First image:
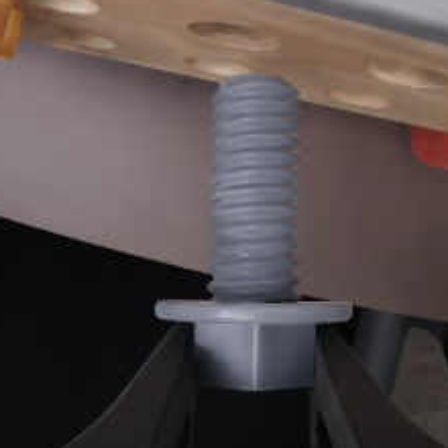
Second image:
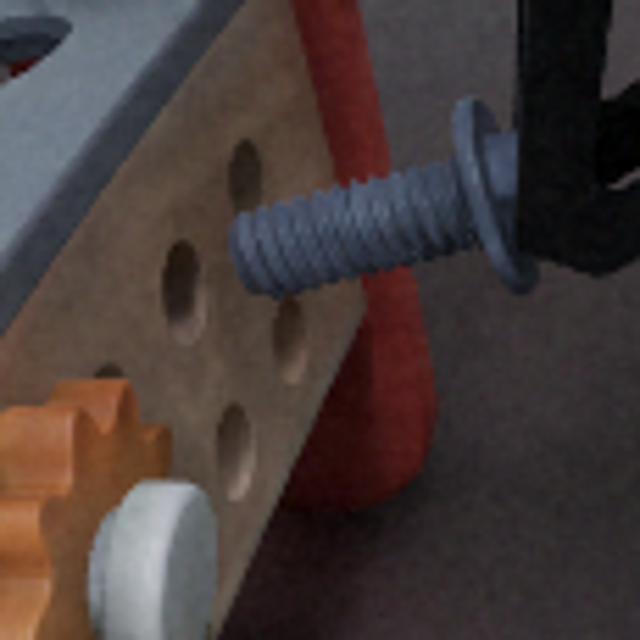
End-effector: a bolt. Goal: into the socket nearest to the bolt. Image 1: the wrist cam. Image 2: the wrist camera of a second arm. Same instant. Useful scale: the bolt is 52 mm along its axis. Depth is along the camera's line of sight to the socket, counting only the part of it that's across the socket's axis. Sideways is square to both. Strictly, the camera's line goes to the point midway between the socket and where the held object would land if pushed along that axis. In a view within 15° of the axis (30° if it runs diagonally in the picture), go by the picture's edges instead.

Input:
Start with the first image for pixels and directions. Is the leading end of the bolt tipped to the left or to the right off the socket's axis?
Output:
left

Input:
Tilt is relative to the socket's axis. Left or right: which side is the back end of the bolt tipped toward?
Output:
Right

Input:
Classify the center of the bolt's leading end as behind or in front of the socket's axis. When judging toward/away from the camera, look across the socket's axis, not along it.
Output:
in front

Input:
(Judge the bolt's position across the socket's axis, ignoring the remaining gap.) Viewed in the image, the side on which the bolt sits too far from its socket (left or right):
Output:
Right

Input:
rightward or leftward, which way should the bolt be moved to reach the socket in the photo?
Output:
leftward

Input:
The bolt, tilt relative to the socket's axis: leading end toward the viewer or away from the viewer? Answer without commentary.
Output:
away

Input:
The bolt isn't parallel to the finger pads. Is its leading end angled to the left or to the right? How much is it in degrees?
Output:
0.1° left
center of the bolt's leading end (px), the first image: (258, 85)
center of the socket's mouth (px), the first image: (234, 36)
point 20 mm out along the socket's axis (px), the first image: (212, 141)
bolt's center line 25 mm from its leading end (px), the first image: (257, 223)
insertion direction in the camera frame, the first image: [0.19, -0.97, 0.15]
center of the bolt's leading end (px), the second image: (244, 257)
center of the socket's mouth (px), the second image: (184, 292)
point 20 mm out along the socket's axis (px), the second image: (308, 286)
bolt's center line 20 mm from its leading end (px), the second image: (367, 223)
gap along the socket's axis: 8.5 mm
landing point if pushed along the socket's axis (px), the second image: (192, 260)
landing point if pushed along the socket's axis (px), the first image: (267, 40)
